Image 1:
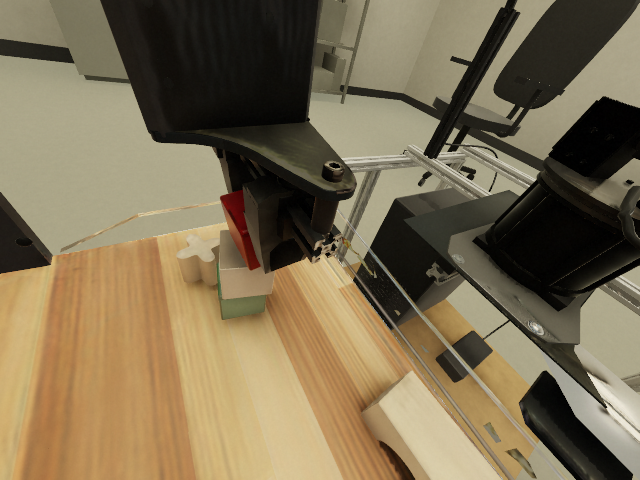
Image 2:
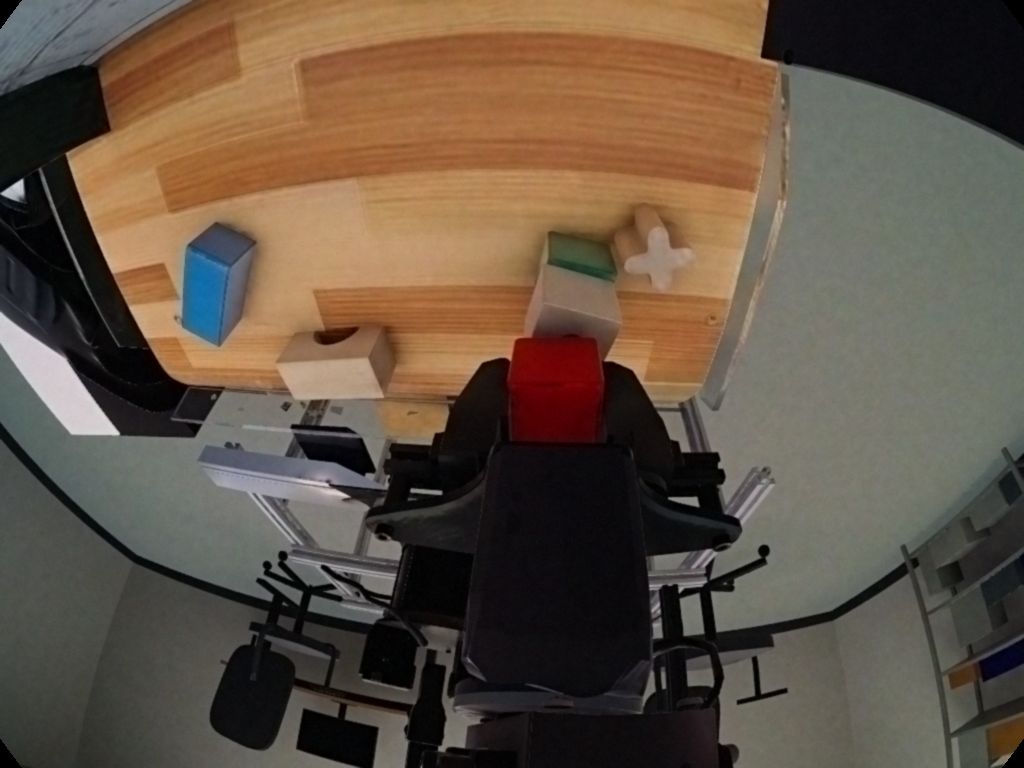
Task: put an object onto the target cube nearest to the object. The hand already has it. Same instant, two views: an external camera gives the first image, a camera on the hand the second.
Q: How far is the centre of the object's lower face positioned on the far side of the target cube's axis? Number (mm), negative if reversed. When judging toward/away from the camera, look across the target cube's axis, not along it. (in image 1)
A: -1.8
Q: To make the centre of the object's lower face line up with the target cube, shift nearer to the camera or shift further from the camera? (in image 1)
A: Further
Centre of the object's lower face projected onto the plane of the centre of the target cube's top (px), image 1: (265, 249)
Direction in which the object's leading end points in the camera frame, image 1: [-0.09, 0.65, 0.75]
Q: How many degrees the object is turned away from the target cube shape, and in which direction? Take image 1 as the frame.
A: 17° counterclockwise
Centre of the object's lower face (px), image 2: (555, 371)
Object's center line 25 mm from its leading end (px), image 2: (555, 414)
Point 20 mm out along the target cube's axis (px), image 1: (247, 219)
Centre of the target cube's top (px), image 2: (571, 344)
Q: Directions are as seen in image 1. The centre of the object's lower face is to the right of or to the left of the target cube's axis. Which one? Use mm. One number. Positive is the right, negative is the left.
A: 10.1
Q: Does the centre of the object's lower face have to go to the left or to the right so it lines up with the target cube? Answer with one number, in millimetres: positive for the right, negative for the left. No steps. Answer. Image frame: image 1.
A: -10.1
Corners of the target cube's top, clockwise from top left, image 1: (219, 229), (269, 227), (277, 265), (218, 269)
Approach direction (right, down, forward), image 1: [-0.21, 0.71, 0.67]
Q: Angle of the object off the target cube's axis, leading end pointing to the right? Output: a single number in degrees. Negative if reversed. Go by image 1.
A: 8
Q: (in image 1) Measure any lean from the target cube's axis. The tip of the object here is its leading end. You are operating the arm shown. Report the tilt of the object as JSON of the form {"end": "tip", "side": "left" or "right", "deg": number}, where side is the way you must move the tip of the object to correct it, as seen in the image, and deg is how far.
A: {"end": "tip", "side": "left", "deg": 8}
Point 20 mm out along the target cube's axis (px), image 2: (573, 382)
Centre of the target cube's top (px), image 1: (247, 246)
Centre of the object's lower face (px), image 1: (265, 242)
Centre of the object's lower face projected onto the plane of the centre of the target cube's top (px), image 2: (555, 362)
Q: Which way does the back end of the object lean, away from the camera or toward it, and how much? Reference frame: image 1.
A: Toward the camera, 4 degrees.
